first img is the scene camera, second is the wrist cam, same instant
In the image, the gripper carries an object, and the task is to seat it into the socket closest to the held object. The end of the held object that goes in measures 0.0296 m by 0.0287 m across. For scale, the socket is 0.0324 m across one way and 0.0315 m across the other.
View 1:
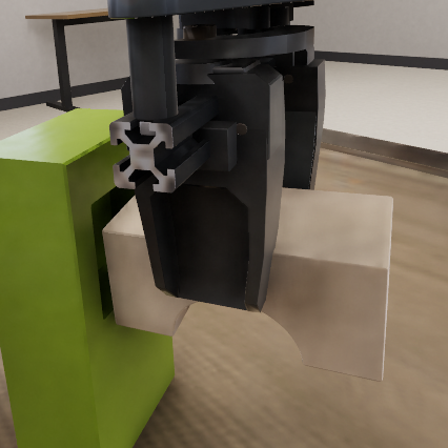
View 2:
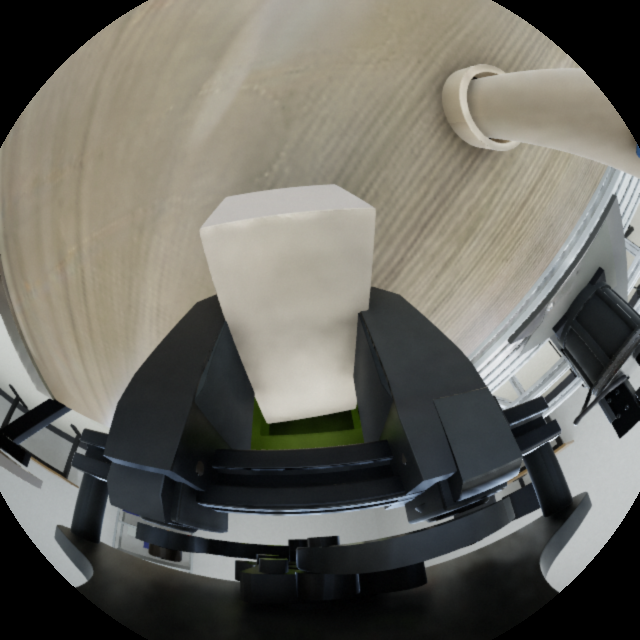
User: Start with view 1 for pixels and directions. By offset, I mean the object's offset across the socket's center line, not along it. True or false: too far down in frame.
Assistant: True
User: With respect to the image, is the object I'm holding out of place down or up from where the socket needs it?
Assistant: down
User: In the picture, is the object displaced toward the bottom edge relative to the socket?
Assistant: Yes
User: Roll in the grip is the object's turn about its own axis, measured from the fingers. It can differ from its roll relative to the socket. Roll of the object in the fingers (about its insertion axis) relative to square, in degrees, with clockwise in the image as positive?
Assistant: -6.6°
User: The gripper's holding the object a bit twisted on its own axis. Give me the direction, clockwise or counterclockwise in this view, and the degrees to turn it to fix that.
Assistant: Clockwise, 6.6°
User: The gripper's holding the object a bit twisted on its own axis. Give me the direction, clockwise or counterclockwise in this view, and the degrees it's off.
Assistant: Counterclockwise, 6.6°
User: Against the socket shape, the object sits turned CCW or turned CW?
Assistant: CCW
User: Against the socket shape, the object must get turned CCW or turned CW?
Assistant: CW
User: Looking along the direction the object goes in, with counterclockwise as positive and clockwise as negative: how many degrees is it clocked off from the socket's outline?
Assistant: 5.9°
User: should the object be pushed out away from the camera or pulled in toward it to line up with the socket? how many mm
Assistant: pulled in toward the camera, 2.2 mm
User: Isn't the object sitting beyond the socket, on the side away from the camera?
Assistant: Yes
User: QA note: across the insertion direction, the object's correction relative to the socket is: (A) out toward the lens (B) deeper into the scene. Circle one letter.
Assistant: A
